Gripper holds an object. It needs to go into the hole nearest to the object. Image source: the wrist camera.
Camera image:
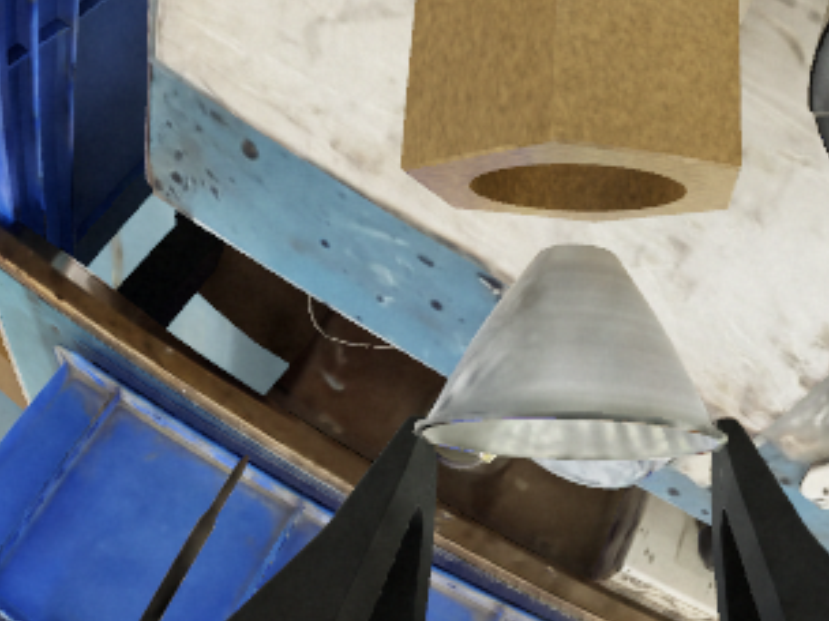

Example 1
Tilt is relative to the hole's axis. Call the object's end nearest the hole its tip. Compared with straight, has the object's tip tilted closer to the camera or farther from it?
Farther from the camera.
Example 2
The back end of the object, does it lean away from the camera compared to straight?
No
